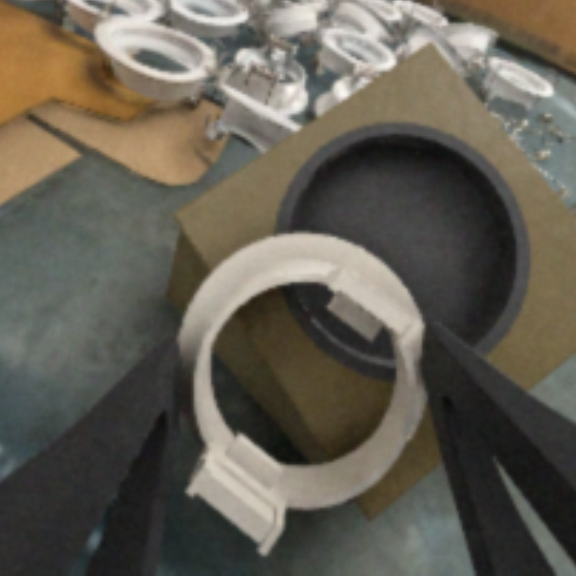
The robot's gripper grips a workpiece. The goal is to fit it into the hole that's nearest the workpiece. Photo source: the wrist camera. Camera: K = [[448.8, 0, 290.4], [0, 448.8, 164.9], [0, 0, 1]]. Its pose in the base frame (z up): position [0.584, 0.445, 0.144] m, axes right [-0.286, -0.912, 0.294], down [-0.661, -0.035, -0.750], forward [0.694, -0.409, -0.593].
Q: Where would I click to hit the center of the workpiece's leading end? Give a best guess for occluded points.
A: [302, 360]
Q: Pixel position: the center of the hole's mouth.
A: [401, 245]
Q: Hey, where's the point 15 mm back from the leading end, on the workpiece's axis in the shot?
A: [304, 382]
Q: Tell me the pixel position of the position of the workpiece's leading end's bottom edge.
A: [303, 498]
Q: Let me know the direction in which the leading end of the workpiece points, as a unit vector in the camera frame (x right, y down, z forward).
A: [0.00, 0.13, 0.99]
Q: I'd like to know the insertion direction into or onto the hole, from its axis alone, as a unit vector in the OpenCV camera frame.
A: [-0.01, 0.20, 0.98]
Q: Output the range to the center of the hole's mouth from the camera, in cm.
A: 12.8 cm
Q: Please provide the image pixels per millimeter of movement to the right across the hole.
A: 3.7
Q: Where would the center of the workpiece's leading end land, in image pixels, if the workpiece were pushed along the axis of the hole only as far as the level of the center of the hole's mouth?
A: [301, 355]
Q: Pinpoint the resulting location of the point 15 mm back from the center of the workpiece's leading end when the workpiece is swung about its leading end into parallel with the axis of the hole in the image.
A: [305, 376]
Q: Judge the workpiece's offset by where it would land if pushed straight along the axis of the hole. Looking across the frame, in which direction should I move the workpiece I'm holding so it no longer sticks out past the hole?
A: To the right.
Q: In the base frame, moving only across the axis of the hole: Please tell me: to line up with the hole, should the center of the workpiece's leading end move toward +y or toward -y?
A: -y
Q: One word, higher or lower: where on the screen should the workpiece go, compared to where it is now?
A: higher
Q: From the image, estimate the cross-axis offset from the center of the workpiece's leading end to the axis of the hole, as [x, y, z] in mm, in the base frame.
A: [14.4, -26.5, 25.2]
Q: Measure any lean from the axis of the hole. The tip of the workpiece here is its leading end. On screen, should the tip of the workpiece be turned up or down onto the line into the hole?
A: down
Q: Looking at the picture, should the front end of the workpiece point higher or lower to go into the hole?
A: lower
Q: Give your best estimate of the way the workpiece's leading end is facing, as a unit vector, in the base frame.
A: [0.60, -0.41, -0.69]
